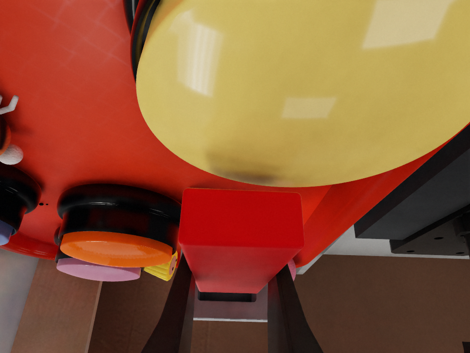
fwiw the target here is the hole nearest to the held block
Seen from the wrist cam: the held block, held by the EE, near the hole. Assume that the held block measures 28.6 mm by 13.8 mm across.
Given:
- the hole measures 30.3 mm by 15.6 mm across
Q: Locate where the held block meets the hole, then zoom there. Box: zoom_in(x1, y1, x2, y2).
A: zoom_in(150, 210, 270, 330)
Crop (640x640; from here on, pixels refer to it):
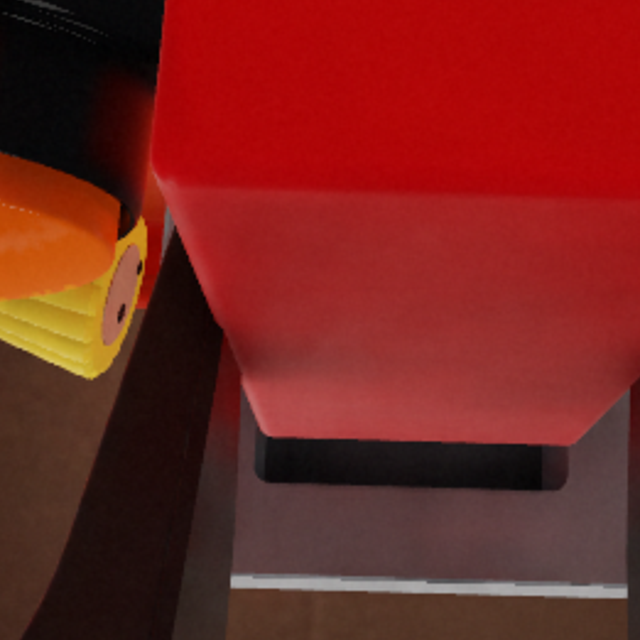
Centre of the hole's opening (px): (413,402)
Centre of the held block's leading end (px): (422,361)
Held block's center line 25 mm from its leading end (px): (433,310)
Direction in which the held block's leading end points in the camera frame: [-0.05, 0.44, 0.90]
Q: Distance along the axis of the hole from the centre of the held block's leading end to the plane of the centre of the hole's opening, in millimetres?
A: Can't tell exactly from nearly end-on: roughly 10 to 28 mm. A look from the side would help.
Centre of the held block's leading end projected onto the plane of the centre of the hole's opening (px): (415,385)
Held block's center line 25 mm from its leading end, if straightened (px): (436,311)
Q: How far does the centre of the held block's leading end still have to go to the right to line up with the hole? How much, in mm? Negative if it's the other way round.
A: 0
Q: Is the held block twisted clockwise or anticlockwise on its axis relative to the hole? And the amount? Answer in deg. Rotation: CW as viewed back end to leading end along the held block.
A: 0°
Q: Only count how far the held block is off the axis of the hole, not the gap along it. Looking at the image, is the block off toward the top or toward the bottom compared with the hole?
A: It's off toward the top of the image.
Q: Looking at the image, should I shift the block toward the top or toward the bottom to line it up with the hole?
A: Shift it toward the bottom of the image.
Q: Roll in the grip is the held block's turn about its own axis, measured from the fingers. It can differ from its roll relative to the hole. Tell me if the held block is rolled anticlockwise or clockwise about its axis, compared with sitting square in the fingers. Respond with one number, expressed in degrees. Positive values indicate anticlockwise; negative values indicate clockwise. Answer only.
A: 0
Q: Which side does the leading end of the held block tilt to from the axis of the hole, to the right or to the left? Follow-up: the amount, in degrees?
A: 1° right
